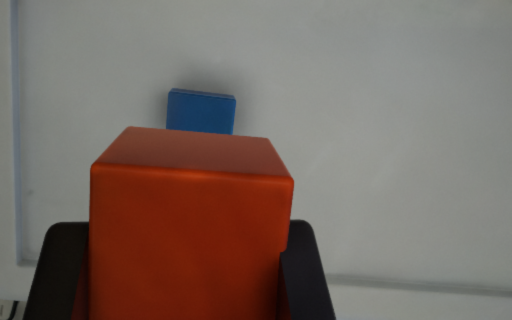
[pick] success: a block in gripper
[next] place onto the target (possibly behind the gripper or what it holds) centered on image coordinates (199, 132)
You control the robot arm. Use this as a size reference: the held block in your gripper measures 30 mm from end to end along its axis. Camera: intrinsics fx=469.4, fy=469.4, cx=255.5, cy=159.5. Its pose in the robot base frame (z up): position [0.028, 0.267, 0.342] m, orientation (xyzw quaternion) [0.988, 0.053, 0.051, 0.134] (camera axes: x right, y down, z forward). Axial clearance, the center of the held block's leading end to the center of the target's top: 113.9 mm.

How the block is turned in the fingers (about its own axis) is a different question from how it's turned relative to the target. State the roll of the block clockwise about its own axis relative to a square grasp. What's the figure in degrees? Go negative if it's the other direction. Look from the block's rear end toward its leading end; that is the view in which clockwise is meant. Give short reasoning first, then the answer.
Across its leading end, its midline runs from (122, 195) to (262, 205)
Square in the fingers, that would run from (122, 200) to (263, 201)
So it's rolled about 4° clockwise
Final answer: 4

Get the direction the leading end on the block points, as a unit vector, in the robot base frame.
[-0.01, -0.02, -1.00]

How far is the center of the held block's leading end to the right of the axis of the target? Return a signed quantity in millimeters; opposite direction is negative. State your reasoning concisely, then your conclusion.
Leading end at (193, 200), target at (199, 132)
Gap along the axis ≈ 113.9 mm
Pushed straight on, it lands at (204, 109)
Its miss has a component of 5.7 px right
Scale that way ≈ 2.27 px/mm
Offset = 5.7 / 2.27 = 2.5 mm
Final answer: 2.5

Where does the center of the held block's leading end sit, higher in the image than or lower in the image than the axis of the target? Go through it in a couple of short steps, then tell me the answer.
Leading end at (193, 200), target at (199, 132)
Gap along the axis ≈ 113.9 mm
Pushed straight on, it lands at (204, 109)
Its miss has a component of 22.2 px toward the top of the picture
Scale that way ≈ 2.22 px/mm
Offset = 22.2 / 2.22 = 10.0 mm
Final answer: higher

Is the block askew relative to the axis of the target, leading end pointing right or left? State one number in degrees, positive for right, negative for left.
-1
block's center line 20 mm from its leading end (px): (190, 240)
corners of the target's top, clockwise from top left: (168, 91), (236, 98), (228, 170), (162, 164)
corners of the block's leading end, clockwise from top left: (125, 124), (270, 137), (255, 268), (119, 261)
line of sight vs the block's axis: 19°
